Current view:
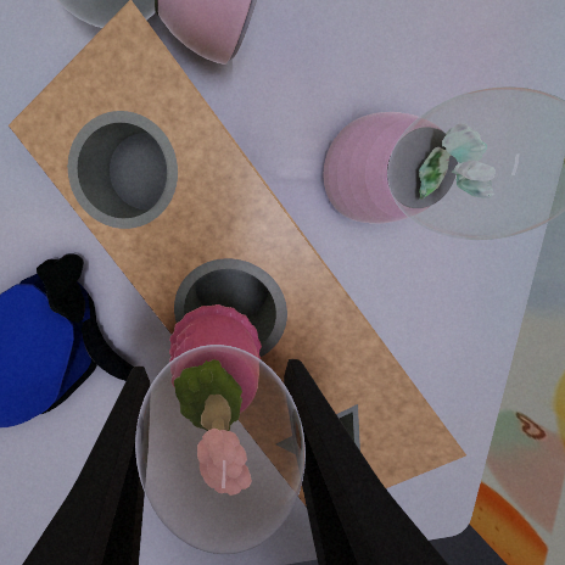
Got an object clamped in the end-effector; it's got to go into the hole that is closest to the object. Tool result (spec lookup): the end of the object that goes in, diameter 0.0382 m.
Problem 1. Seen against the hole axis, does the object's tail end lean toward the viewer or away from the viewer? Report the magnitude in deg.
1 degree toward
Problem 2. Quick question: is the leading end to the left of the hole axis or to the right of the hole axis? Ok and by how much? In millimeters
4.3 mm left
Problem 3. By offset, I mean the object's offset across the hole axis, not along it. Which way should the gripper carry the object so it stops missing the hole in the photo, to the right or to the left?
It should carry it to the right.
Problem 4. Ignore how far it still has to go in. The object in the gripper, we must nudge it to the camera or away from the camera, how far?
To the camera, 13.4 mm.
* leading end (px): (214,344)
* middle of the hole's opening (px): (229,312)
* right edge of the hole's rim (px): (275,320)
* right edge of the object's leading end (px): (259,349)
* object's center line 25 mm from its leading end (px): (216,386)
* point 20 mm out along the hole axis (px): (226,338)
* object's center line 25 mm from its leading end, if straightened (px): (208,386)
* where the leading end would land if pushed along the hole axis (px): (215,339)
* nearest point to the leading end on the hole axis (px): (228,317)
